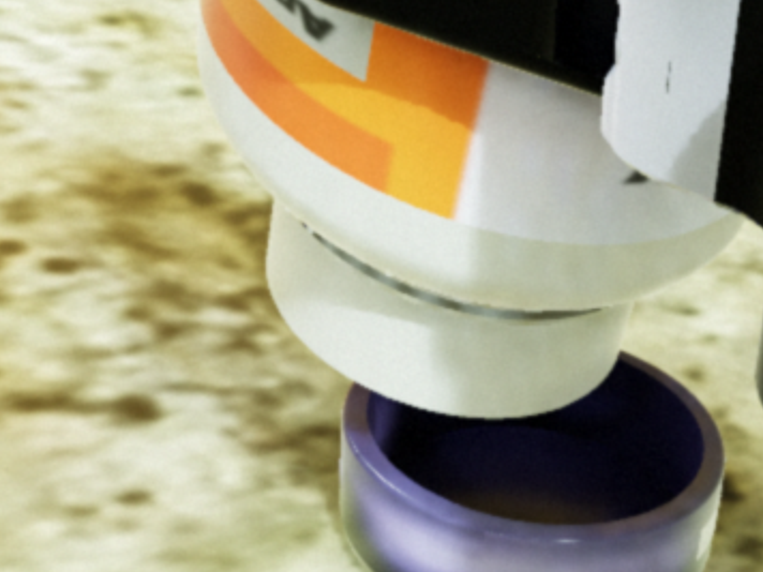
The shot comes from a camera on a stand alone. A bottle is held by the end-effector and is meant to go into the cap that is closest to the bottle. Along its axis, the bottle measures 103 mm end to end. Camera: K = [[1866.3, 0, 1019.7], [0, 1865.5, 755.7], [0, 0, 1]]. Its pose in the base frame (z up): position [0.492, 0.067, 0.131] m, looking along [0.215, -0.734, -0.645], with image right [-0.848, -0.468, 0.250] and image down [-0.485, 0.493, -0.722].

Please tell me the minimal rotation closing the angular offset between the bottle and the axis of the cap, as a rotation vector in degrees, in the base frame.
[3, 11, 0]
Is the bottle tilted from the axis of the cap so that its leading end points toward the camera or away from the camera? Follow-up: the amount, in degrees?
away, 9 degrees
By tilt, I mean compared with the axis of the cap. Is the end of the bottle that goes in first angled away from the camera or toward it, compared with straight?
away
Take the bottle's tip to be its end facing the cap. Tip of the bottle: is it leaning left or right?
Left.
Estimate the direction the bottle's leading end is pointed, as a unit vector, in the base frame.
[0.19, -0.05, -0.98]
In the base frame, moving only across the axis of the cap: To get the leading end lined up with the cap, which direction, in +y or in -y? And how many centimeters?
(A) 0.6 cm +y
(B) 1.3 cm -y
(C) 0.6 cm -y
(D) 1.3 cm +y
C
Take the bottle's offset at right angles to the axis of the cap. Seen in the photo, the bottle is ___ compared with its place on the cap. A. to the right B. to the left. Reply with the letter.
B
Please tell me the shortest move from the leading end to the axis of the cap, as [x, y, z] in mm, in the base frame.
[-8.1, -5.8, 0.0]
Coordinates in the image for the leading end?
x=450, y=295
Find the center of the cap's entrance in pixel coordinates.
x=539, y=425
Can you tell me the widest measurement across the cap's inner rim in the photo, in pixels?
340 px
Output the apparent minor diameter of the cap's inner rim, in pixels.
182 px
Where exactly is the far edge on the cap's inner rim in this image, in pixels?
x=543, y=338
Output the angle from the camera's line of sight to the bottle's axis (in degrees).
51 degrees
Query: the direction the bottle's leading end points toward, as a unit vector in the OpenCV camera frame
[-0.38, 0.59, 0.71]
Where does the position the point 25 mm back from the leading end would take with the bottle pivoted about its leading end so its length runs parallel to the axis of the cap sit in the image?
x=464, y=56
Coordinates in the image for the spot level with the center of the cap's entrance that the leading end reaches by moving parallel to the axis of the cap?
x=443, y=411
